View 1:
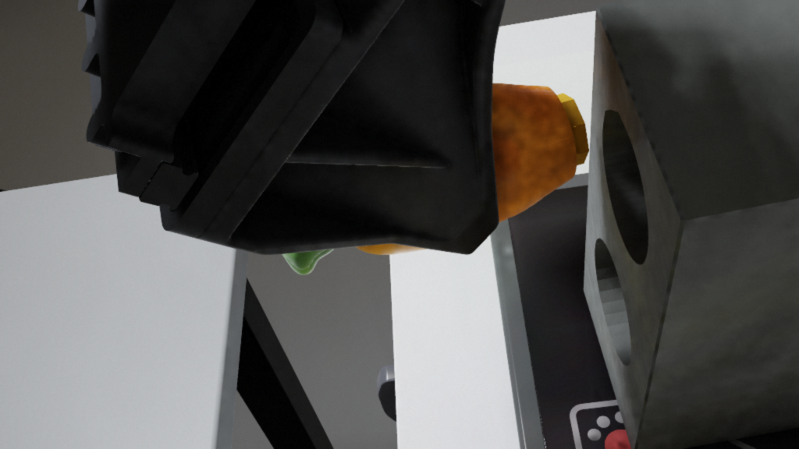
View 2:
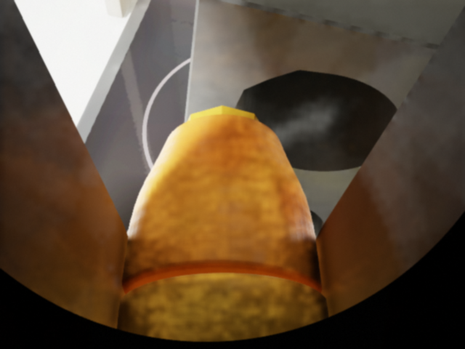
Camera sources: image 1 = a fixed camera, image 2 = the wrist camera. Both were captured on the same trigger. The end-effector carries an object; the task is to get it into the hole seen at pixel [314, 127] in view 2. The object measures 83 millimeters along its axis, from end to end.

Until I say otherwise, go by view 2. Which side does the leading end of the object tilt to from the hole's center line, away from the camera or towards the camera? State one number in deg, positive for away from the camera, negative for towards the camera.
3
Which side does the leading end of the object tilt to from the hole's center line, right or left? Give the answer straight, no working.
left
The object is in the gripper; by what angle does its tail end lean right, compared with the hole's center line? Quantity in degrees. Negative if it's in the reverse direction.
9
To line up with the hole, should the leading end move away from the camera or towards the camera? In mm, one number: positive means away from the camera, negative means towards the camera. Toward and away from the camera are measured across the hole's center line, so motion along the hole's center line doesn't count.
3.1
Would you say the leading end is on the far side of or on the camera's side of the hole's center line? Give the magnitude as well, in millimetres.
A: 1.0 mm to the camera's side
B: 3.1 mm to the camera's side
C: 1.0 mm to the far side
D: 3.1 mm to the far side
B
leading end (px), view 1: (574, 128)
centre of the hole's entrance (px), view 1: (623, 185)
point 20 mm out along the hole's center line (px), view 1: (542, 201)
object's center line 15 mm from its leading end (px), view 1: (518, 143)
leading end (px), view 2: (223, 132)
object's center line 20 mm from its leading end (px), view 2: (221, 212)
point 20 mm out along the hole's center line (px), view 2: (306, 204)
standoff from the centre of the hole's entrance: 7.0 mm
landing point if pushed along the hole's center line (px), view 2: (228, 107)
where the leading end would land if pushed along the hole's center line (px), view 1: (601, 122)
